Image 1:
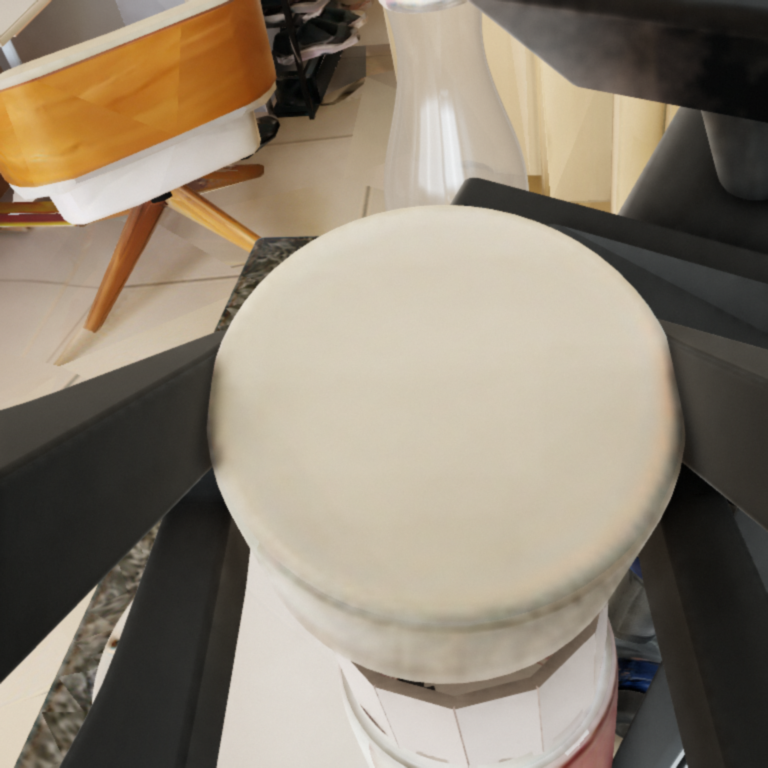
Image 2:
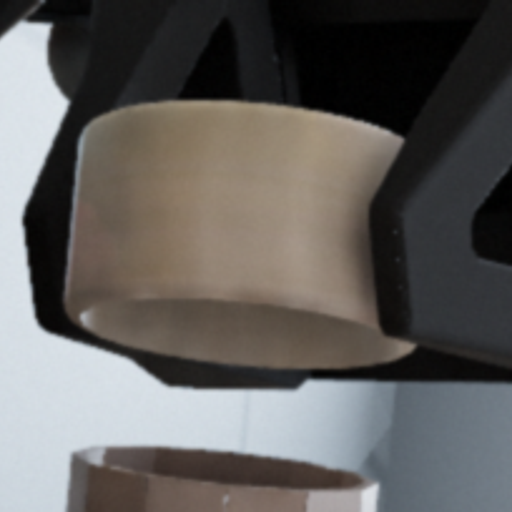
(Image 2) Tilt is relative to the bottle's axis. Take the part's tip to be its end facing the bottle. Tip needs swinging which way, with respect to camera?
Away from the camera.
